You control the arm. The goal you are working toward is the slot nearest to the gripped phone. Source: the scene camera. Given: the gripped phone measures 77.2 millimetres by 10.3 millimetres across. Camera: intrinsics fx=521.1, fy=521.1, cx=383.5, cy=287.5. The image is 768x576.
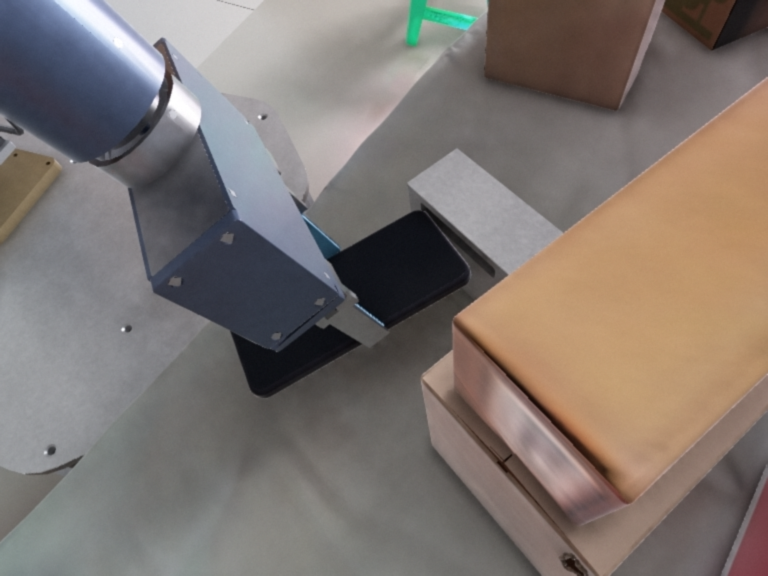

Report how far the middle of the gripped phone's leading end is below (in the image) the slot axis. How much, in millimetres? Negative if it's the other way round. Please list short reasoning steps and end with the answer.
Leading end at (447, 240), slot at (456, 239)
Gap along the axis ≈ 7.4 mm
Pushed straight in, it lands at (455, 234)
Its miss has a component of 3.7 px toward the top of the picture
Scale that way ≈ 1.38 px/mm
Offset = 3.7 / 1.38 = 2.7 mm
Answer: -2.7
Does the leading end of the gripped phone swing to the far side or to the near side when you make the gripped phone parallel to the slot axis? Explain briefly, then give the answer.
If it were straight, the gripped phone would be seen about 69° from end-on
It's seen about 78° from end-on
Its rear end leans 78 - 69 = 9° to the far side, so its leading end points to the near side
Answer: far side
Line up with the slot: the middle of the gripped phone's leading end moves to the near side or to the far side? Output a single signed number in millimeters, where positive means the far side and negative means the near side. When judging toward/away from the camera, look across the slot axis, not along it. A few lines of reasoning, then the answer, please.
Leading end at (447, 240), slot at (456, 239)
Gap along the axis ≈ 7.4 mm
Pushed straight in, it lands at (455, 234)
Its miss has a component of 2.2 px to the near side
Scale that way ≈ 0.53 px/mm
Offset = 2.2 / 0.53 = 4.2 mm
Answer: 4.2
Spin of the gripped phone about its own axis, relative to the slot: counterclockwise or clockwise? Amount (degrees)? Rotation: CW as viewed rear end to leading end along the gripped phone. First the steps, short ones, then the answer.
Across its leading end, its midline runs from (425, 212) to (472, 271)
Matched to the slot, that would run from (424, 208) to (473, 275)
So it's rolled about 9° counterclockwise
Answer: counterclockwise, 9 degrees
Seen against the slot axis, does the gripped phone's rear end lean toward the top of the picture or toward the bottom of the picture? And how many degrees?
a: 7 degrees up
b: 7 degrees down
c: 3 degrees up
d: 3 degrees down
a
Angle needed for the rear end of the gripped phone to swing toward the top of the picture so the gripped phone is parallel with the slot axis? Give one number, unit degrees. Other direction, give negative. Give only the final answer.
-7
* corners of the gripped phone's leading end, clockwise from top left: (424, 208), (471, 267), (473, 275), (426, 216)
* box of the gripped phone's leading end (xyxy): [424, 208, 473, 275]
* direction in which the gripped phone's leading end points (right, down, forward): [0.87, -0.49, 0.06]
